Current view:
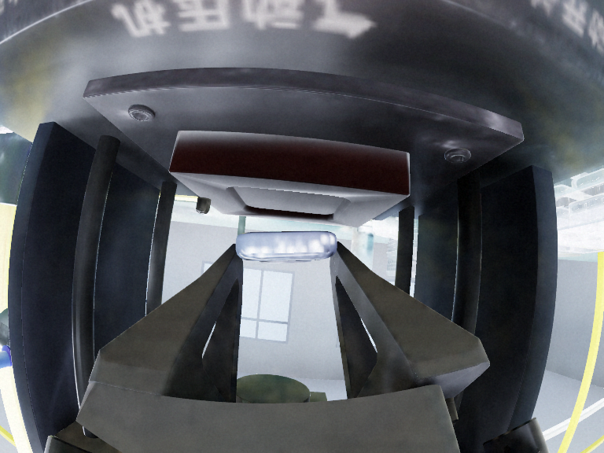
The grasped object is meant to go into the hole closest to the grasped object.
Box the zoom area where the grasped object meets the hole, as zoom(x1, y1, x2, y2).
zoom(160, 120, 420, 380)
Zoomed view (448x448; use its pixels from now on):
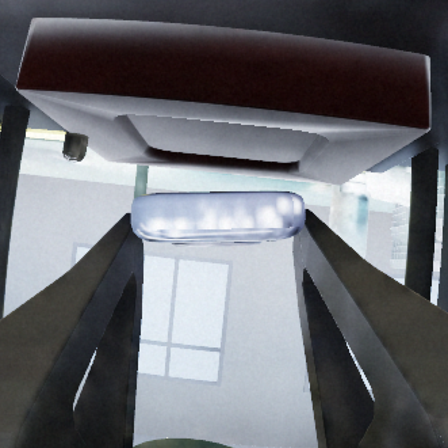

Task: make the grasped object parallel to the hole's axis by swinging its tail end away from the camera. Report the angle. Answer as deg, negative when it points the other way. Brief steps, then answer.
If it were straight, the grasped object would be seen about 84° from end-on
It's seen about 85° from end-on
Its tail end leans 85 - 84 = 1° away from the camera, so its leading end points toward the camera
So: -1

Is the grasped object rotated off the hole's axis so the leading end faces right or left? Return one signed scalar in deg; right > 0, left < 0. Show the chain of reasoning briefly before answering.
Leading end at [216, 200]
10 mm back along its center line: [217, 240]
If it were straight, that would be at [211, 240]
The difference has a component of 5.1 px right
At about 4.03 px/mm, that's 5.1 / 4.03 = 1.3 mm
Its tail end leans asin(1.3 / 10) = 7° that way, so its leading end points left
So: -7

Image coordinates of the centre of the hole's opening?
[221, 149]

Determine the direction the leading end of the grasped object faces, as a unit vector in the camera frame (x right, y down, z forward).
[-0.03, -0.99, 0.12]

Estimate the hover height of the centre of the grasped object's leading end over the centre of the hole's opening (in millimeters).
12.8 mm

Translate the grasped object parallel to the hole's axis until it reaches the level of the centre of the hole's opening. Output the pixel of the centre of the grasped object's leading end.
[221, 149]

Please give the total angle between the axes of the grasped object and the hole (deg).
7 deg
